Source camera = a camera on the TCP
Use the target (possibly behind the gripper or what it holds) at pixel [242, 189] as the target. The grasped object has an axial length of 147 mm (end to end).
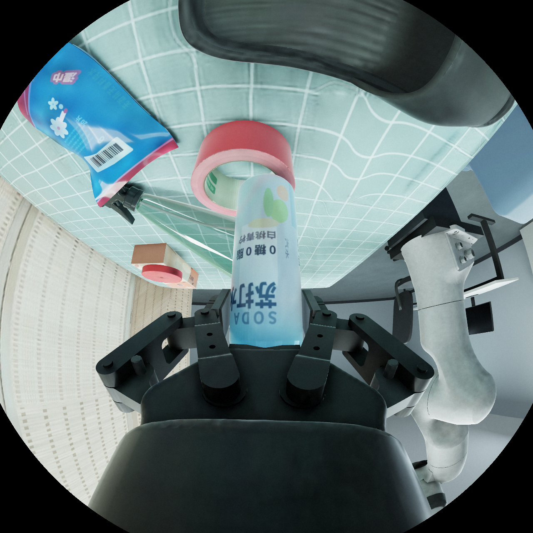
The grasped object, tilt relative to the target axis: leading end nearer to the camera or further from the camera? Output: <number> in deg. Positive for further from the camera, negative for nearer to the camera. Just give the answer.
1.2
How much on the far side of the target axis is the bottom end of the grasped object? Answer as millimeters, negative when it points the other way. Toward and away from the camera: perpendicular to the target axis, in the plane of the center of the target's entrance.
-4.8
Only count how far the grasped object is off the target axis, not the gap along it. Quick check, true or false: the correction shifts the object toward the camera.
False
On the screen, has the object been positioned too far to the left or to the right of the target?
It has been positioned too far to the right.
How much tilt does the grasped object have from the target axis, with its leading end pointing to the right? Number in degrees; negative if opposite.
0.5
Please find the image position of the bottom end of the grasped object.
[266, 188]
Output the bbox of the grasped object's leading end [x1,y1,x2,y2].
[242, 172, 289, 202]
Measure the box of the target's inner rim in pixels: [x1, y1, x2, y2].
[204, 161, 280, 210]
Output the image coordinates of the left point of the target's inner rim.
[205, 189]
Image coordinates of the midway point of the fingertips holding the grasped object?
[266, 303]
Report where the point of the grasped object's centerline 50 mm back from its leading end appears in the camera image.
[266, 234]
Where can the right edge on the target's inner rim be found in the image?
[280, 190]
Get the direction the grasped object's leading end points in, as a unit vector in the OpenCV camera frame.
[0.00, -0.94, 0.35]
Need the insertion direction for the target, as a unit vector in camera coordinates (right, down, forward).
[-0.01, -0.94, 0.33]
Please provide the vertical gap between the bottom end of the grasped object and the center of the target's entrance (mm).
2.5 mm
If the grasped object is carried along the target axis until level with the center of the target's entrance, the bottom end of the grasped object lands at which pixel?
[266, 186]
